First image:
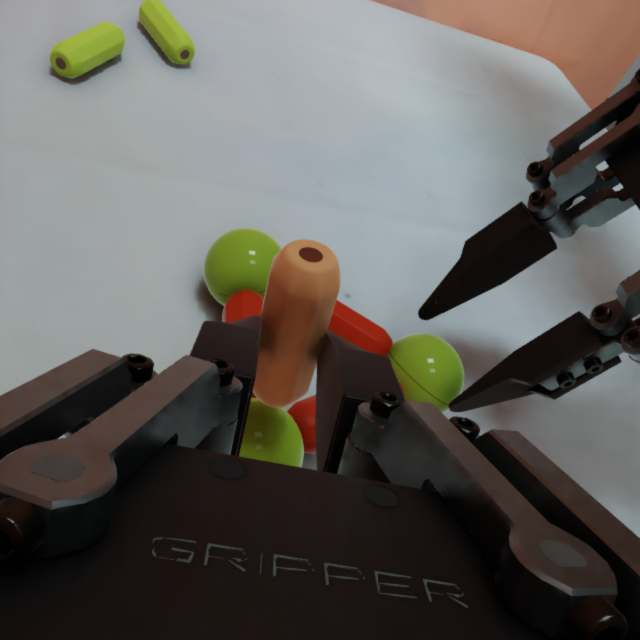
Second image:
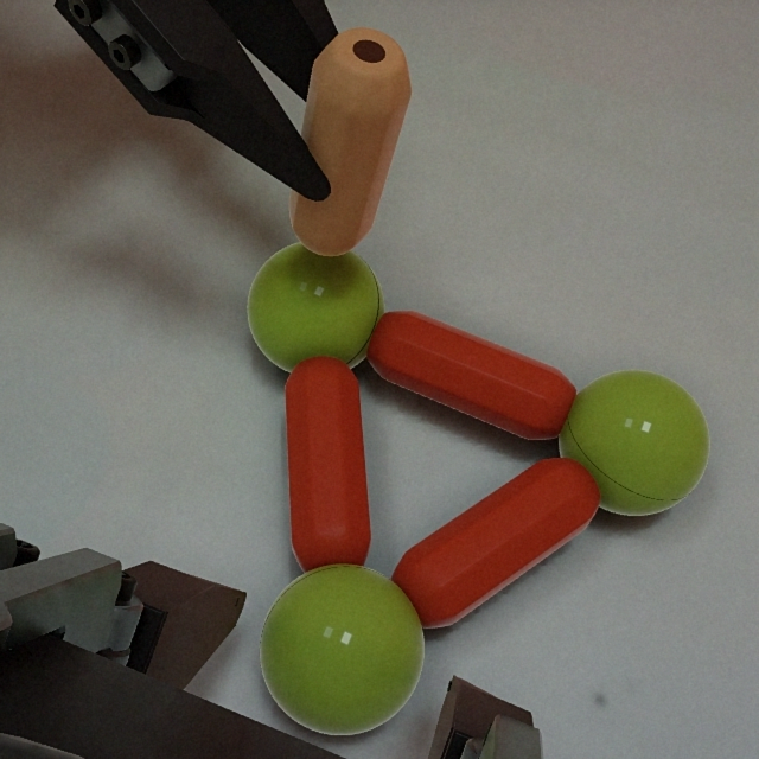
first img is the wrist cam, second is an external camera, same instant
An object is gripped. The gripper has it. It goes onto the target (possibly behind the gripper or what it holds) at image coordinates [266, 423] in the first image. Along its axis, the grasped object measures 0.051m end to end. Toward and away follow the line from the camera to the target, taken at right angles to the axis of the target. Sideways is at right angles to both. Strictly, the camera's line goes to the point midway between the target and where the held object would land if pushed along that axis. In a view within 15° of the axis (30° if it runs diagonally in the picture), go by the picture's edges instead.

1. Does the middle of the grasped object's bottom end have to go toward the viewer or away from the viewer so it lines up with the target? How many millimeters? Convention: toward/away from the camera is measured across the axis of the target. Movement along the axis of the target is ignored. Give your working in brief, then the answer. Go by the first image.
The first image: leading end at [275, 391], target at [266, 423]
The second image: leading end at [325, 235], target at [315, 270]
Let g be the gap along the axis, d the offset away from the first image's camera, and s the offset to the right in the first image
s ≈ -2.1 mm
In the first image it looks 9.3 mm out along the axis: 0.59 g + 0.81 d + 0.01 s = 9.3
In the second image it looks 7.8 mm out along the axis: 0.57 g - 0.67 d - 0.48 s = 7.8
Solving: g = 13.7 mm, d = 1.5 mm
So: 1.5 mm toward
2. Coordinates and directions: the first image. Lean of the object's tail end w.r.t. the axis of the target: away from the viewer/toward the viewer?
away
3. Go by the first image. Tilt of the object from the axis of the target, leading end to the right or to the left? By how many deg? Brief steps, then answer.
Leading end at [275, 391]
50 mm back along its center line: [310, 256]
If it were straight, that would be at [338, 275]
The difference has a component of 34.2 px to the left
At about 4.14 px/mm, that's 34.2 / 4.14 = 8.3 mm
Its tail end leans asin(8.3 / 50) = 10° that way, so its leading end points to the right
So: 10 degrees right
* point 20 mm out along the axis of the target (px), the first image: [286, 386]
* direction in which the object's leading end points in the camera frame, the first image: [-0.22, 0.73, 0.65]
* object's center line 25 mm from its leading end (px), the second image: [344, 154]
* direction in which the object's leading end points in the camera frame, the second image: [-0.20, 0.52, 0.83]
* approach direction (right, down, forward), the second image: [-0.04, 0.47, 0.88]
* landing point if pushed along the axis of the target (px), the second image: [326, 270]
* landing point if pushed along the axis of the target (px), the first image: [262, 416]
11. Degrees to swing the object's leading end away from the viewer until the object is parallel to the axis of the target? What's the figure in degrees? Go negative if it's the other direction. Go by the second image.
+4
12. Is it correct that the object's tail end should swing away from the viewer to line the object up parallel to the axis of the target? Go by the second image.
no
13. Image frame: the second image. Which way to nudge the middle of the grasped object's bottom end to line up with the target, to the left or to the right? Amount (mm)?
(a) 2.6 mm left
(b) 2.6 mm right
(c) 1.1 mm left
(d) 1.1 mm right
a
